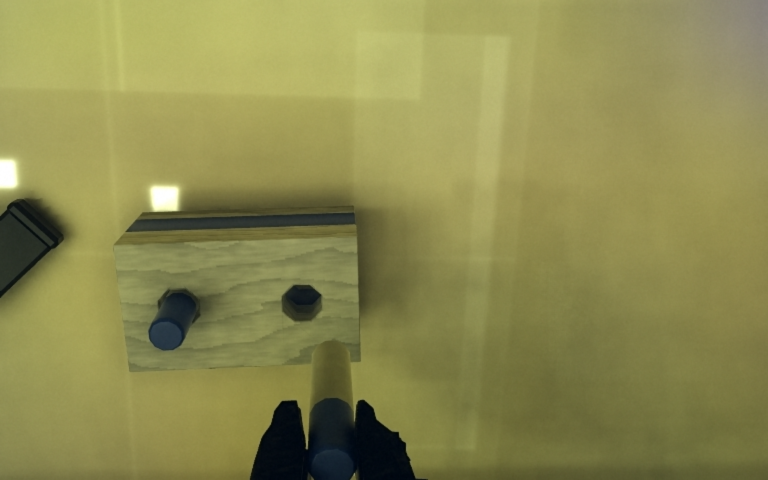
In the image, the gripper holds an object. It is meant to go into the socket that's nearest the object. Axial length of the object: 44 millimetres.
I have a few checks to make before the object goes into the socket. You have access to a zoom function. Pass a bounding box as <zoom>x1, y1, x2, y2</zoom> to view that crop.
<zoom>230, 250, 420, 440</zoom>
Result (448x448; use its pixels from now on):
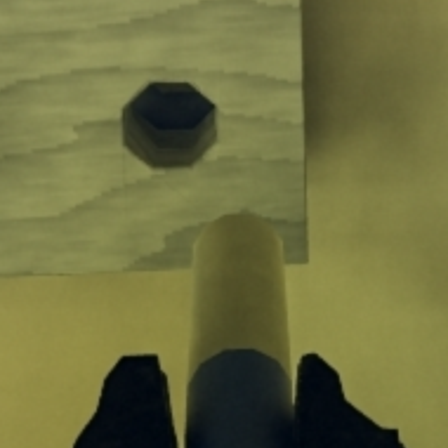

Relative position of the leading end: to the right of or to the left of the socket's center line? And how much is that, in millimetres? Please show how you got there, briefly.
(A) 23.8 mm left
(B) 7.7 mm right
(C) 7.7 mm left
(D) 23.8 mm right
Leading end at (238, 253), socket at (170, 125)
Gap along the axis ≈ 27.8 mm
Pushed straight in, it lands at (238, 141)
Its miss has a component of 68.7 px right
Scale that way ≈ 8.95 px/mm
Offset = 68.7 / 8.95 = 7.7 mm
Answer: B
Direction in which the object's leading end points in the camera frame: [-0.07, -0.29, 0.95]
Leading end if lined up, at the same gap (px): (159, 235)
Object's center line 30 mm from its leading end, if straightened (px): (237, 419)
